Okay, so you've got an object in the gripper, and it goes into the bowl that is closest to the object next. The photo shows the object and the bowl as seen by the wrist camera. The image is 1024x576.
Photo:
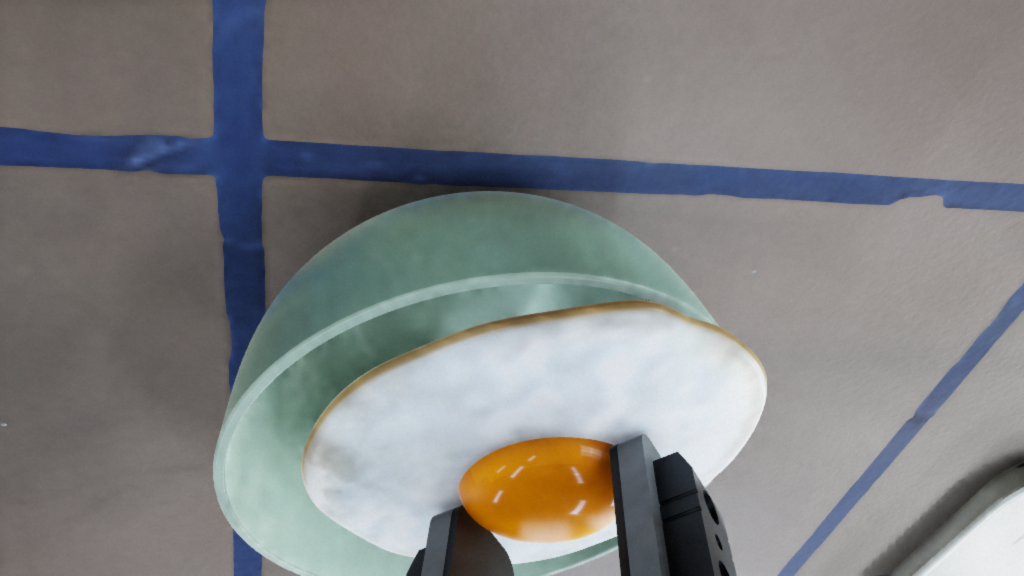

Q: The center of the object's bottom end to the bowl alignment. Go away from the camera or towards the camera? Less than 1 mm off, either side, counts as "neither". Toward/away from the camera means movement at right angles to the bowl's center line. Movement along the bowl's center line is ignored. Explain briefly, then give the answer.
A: Leading end at (544, 443), bowl at (492, 467)
Gap along the axis ≈ 8.3 mm
Pushed straight in, it lands at (536, 410)
Its miss has a component of 45.3 px towards the camera
Scale that way ≈ 2.61 px/mm
Offset = 45.3 / 2.61 = 17.4 mm
So: Away
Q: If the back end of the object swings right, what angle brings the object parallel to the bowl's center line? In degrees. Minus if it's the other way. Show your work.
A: Leading end at (544, 443)
10 mm back along its center line: (553, 487)
If it were straight, that would be at (554, 485)
The difference has a component of 1.3 px left
At about 5.08 px/mm, that's 1.3 / 5.08 = 0.3 mm
Its back end leans asin(0.3 / 10) = 2° that way, so its leading end points right
So: 2
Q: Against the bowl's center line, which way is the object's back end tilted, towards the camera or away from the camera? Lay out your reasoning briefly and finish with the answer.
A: Leading end at (544, 443)
10 mm back along its center line: (553, 487)
If it were straight, that would be at (554, 485)
The difference has a component of 2.3 px away from the camera
At about 2.66 px/mm, that's 2.3 / 2.66 = 0.9 mm
Its back end leans asin(0.9 / 10) = 5° that way, so its leading end points towards the camera
So: Away
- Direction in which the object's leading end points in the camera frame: [-0.16, -0.76, 0.63]
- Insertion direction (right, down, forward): [-0.18, -0.70, 0.69]
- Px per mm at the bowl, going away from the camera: 2.4
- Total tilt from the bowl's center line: 5 deg
